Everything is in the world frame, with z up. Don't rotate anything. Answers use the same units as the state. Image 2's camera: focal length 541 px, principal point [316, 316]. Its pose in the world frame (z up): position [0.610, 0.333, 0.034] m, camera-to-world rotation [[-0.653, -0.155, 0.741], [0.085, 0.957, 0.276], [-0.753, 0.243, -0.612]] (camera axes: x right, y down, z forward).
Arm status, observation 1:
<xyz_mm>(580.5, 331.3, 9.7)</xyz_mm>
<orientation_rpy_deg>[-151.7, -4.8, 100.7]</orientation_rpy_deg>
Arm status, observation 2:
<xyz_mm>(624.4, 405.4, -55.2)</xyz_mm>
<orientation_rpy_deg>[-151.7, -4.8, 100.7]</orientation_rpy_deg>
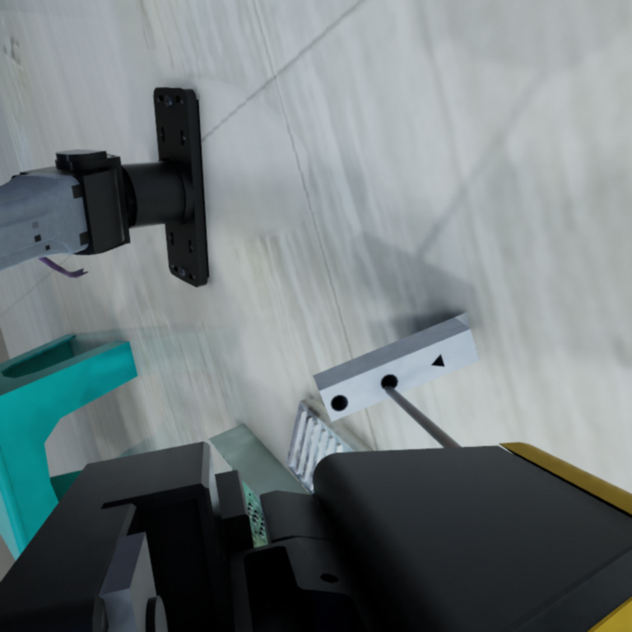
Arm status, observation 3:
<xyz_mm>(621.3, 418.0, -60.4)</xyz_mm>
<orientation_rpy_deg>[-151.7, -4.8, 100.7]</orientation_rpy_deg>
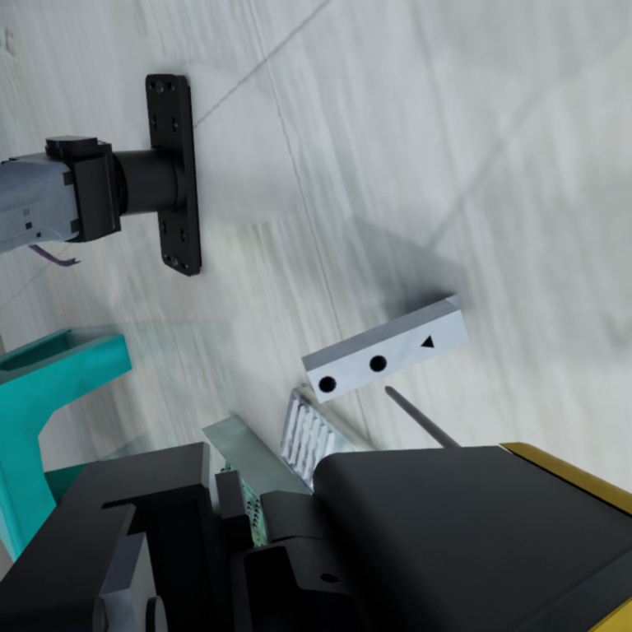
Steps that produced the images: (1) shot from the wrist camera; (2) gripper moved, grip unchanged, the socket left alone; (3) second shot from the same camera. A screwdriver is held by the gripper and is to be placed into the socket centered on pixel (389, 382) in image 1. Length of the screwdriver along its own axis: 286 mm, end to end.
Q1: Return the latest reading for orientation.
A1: [-151.7, -4.8, 100.7]
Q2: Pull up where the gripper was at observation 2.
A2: (624.4, 405.4, -55.2)
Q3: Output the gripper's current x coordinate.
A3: 621.3
